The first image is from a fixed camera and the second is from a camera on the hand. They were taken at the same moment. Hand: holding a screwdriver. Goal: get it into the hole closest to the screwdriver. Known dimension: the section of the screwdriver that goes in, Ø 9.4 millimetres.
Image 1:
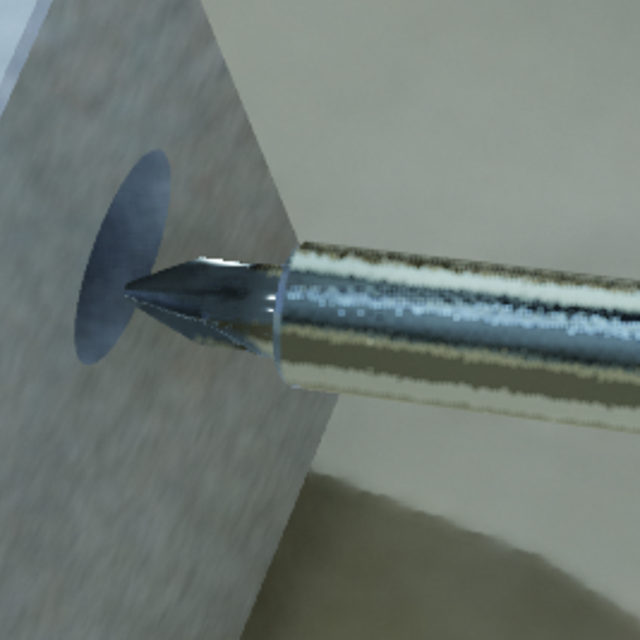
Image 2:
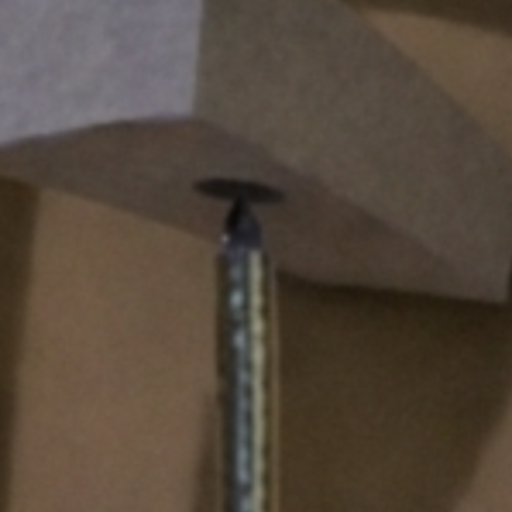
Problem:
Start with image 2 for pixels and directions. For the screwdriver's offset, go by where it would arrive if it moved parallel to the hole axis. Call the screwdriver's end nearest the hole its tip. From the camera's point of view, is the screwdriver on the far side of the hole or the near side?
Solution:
The far side
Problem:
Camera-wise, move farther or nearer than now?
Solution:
Nearer
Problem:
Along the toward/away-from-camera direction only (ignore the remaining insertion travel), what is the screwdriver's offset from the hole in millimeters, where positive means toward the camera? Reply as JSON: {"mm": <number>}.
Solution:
{"mm": -3}
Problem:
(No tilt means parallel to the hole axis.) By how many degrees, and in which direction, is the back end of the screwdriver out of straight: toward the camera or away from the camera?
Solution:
10°, toward the camera
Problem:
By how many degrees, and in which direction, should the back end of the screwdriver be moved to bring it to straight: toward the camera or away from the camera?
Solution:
10°, away from the camera
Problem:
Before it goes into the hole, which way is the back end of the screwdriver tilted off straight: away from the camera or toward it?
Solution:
The back end is tilted 10° toward the camera.
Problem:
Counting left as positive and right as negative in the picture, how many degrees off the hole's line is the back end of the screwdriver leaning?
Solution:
-7°
